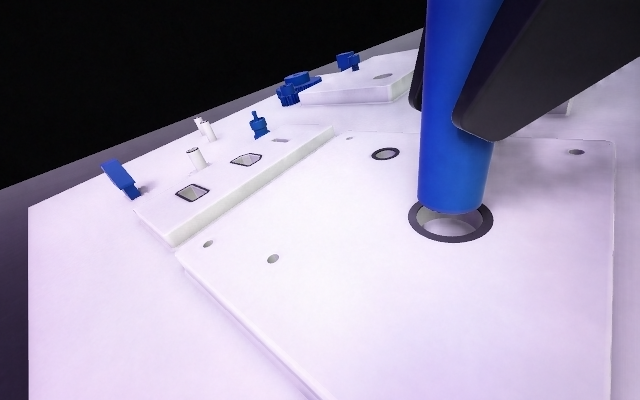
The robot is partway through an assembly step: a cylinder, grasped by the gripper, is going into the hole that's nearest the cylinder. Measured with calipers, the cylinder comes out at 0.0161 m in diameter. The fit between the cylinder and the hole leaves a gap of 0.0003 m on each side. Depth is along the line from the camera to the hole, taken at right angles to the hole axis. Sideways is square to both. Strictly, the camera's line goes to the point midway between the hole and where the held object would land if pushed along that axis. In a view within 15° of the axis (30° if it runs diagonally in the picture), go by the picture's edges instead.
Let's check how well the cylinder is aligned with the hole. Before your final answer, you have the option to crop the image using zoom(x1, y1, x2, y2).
zoom(230, 0, 600, 370)
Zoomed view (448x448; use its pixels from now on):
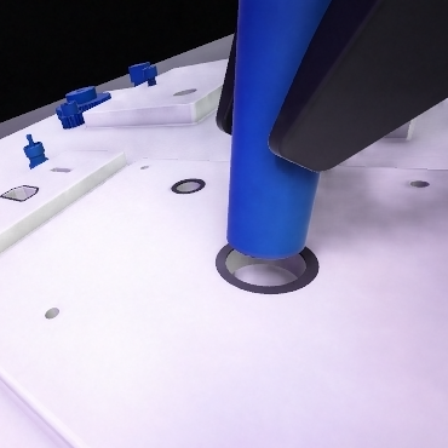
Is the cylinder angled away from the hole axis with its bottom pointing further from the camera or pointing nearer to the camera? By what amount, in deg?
nearer, 3.8 degrees
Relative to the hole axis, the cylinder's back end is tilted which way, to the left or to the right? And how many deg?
right, 4.4 degrees
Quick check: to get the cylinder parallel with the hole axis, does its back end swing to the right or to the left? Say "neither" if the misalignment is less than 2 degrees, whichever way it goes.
left
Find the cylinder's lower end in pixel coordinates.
[264, 240]
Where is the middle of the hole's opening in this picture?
[263, 261]
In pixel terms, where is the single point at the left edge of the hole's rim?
[225, 259]
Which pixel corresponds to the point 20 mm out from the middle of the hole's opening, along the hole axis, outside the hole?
[265, 185]
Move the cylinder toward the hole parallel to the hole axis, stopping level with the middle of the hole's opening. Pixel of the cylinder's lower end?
[263, 260]
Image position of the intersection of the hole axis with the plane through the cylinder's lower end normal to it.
[264, 240]
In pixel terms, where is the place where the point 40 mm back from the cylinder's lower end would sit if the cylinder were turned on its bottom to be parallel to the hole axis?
[269, 37]
